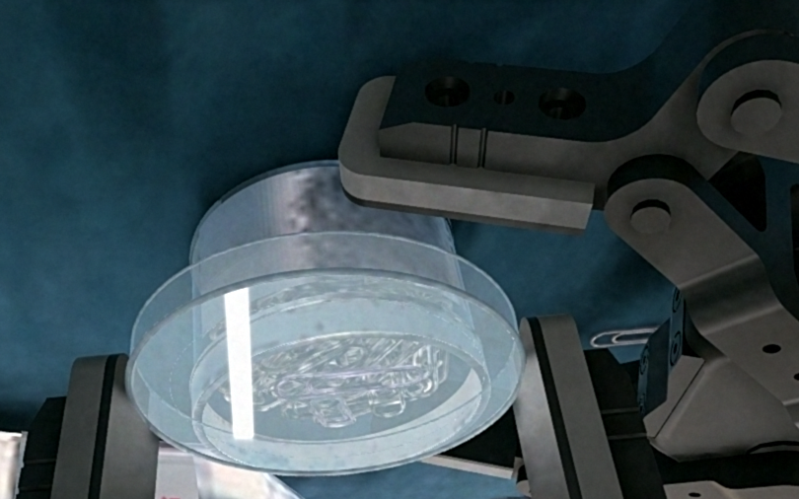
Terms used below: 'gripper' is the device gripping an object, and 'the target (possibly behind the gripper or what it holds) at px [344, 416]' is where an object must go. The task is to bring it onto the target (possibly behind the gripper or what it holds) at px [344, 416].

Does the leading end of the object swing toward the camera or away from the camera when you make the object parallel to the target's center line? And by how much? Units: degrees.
toward, 0.5 deg
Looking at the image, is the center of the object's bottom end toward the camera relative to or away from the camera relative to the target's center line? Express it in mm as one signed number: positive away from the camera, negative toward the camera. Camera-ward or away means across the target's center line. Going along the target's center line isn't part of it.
-24.7
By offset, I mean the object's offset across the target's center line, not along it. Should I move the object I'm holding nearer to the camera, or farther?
I should move it farther.
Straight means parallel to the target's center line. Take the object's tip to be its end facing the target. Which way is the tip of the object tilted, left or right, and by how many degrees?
Right, 3.3 degrees
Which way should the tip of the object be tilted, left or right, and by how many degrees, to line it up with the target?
Left, 3.3 degrees
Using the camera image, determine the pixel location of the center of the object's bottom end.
[327, 359]
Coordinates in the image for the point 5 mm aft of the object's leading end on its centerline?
[329, 386]
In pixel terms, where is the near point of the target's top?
[334, 333]
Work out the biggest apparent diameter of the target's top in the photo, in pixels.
299 px
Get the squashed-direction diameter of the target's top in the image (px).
141 px
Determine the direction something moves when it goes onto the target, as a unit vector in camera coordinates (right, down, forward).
[-0.13, -0.86, 0.49]
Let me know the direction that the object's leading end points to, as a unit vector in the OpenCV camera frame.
[-0.07, -0.87, 0.50]
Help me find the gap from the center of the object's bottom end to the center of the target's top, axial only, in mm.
2.0 mm
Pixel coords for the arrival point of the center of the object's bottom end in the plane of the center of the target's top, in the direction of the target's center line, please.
[326, 349]
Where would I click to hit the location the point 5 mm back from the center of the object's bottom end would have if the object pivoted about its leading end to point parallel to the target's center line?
[330, 386]
